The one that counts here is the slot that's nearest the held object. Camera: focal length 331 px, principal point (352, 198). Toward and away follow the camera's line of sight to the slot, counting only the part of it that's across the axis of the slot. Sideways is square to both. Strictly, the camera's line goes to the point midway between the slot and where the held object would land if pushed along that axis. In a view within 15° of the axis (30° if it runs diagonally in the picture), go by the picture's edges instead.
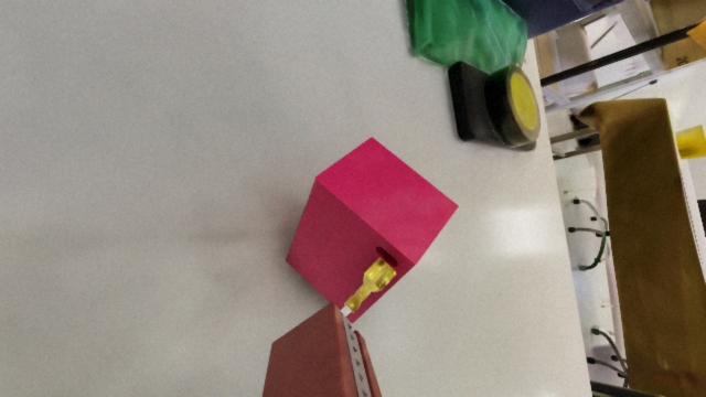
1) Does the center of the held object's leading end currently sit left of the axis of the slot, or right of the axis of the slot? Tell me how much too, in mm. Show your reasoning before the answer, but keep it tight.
Leading end at (388, 264), slot at (386, 256)
Gap along the axis ≈ 1.7 mm
Pushed straight in, it lands at (391, 261)
Its miss has a component of 6.5 px right
Scale that way ≈ 3.28 px/mm
Offset = 6.5 / 3.28 = 2.0 mm
Final answer: Right, 2.0 mm
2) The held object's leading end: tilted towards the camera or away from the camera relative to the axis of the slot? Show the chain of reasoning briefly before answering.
If it were straight, the held object would be seen about 55° from end-on
It's seen about 65° from end-on
Its back end leans 65 - 55 = 10° away from the camera, so its leading end points towards the camera
Final answer: Towards
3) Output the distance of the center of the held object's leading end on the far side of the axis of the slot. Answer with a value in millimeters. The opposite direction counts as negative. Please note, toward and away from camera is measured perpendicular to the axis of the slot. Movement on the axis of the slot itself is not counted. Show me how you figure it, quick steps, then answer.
Leading end at (388, 264), slot at (386, 256)
Gap along the axis ≈ 1.7 mm
Pushed straight in, it lands at (391, 261)
Its miss has a component of 0.2 px away from the camera
Scale that way ≈ 1.9 px/mm
Offset = 0.2 / 1.9 = 0.1 mm
Final answer: 0.1
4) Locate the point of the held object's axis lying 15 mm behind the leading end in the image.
(357, 301)
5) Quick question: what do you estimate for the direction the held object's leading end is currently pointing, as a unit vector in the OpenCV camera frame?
[0.64, -0.60, 0.48]
